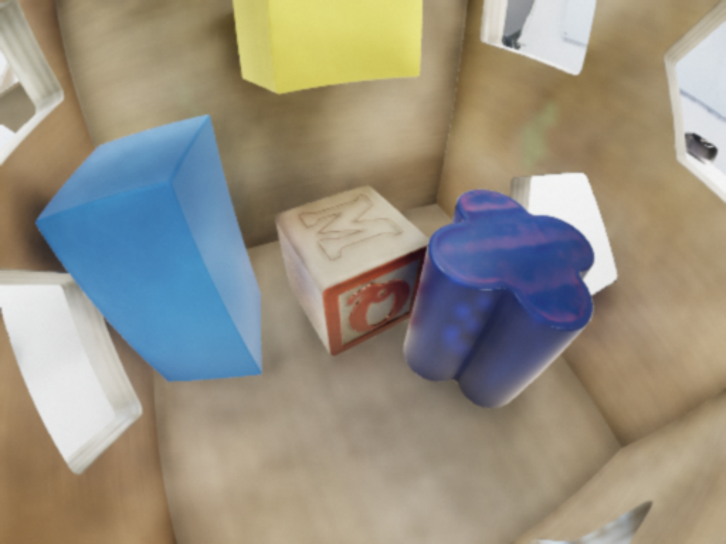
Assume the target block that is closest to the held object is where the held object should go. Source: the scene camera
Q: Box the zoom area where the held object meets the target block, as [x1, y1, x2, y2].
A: [210, 0, 620, 410]
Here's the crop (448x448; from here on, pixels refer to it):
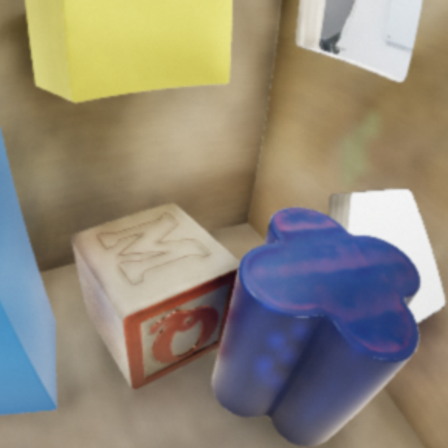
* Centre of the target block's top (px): (153, 247)
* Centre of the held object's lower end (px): (123, 80)
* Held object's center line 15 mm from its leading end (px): (119, 9)
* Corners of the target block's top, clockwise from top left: (68, 233), (173, 199), (247, 265), (123, 319)
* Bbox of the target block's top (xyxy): [68, 199, 247, 319]
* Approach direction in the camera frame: [-0.02, 0.68, 0.74]
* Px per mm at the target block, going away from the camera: 2.8
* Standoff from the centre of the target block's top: 34.7 mm
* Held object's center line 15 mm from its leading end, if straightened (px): (121, 9)
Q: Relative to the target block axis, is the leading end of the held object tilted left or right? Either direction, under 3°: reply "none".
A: none
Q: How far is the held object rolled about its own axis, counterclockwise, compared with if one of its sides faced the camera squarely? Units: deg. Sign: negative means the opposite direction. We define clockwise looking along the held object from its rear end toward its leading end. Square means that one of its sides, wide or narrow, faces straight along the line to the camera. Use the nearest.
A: 23.6
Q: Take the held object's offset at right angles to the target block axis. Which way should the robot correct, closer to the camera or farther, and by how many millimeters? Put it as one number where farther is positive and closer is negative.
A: -11.7 mm
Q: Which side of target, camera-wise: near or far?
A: Far.
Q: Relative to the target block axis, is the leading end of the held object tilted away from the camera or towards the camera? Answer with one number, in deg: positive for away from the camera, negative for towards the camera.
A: -3.3
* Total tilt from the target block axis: 3.6°
